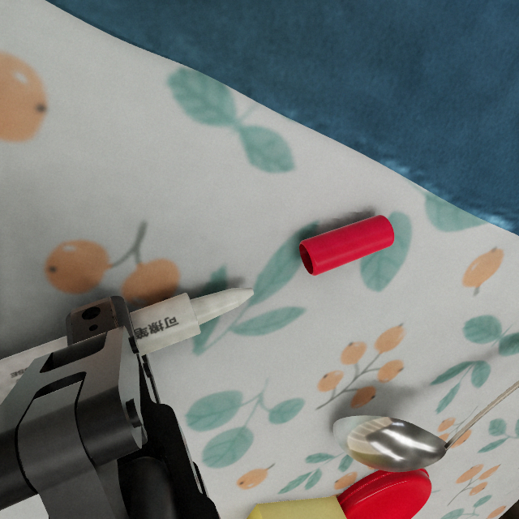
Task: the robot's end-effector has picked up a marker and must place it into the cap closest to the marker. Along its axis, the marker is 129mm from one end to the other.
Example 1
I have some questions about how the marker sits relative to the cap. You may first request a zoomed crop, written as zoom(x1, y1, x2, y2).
zoom(180, 160, 360, 340)
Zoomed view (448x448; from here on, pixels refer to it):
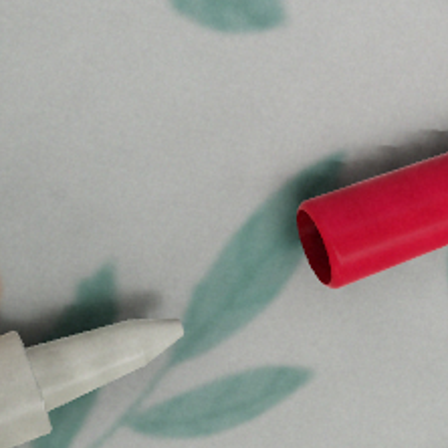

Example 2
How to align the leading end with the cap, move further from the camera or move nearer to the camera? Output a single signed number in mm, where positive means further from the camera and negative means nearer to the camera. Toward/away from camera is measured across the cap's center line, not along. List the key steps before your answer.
Leading end at [181, 326], cap at [313, 247]
Gap along the axis ≈ 24.5 mm
Pushed straight in, it lands at [313, 277]
Its miss has a component of 10.7 px further from the camera
Scale that way ≈ 1.59 px/mm
Offset = 10.7 / 1.59 = 6.7 mm
=> -6.7

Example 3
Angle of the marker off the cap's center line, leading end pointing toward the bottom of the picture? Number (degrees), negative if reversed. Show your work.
Leading end at [181, 326]
20 mm back along its center line: [68, 367]
If it were straight, that would be at [68, 367]
The difference has a component of 0.0 px toward the top of the picture
At about 6.09 px/mm, that's 0.0 / 6.09 = 0.0 mm
Its rear end leans asin(0.0 / 20) = 0° that way
=> 0

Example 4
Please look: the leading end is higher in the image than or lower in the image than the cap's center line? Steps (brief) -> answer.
Leading end at [181, 326], cap at [313, 247]
Gap along the axis ≈ 24.5 mm
Pushed straight in, it lands at [313, 277]
Its miss has a component of 27.8 px toward the bottom of the picture
Scale that way ≈ 5.92 px/mm
Offset = 27.8 / 5.92 = 4.7 mm
=> Lower

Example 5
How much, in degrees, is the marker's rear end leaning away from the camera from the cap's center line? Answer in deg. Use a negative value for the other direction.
-3
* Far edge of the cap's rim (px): [304, 251]
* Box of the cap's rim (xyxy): [297, 209, 331, 284]
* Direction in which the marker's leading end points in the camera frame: [0.92, -0.33, 0.22]
